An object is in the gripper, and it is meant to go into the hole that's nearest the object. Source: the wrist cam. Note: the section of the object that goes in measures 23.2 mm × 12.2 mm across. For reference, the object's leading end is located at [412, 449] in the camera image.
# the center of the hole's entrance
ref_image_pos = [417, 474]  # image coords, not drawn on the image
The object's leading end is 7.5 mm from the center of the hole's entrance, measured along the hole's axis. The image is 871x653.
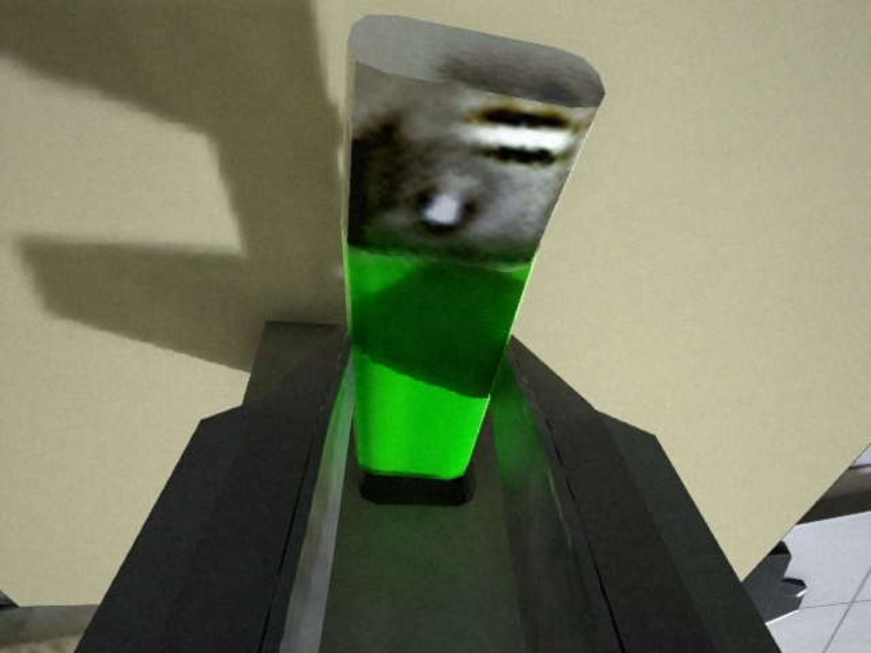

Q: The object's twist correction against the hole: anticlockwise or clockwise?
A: The twist correction is anticlockwise.
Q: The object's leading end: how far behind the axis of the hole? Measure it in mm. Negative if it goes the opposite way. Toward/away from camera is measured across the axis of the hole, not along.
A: +0.7
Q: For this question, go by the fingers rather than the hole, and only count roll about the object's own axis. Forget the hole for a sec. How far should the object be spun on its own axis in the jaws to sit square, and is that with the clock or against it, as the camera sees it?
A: 2 degrees against the clock
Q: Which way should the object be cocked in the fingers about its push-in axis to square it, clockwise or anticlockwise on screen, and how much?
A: anticlockwise, 2°
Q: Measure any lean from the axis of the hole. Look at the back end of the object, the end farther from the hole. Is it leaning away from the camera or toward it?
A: Toward it
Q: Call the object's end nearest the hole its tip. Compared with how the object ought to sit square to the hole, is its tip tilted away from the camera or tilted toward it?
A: Away from the camera
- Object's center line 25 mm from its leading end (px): [422, 383]
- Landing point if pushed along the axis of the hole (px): [409, 470]
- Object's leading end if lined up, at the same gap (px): [420, 453]
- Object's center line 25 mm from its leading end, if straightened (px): [425, 364]
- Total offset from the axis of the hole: 1.9 mm
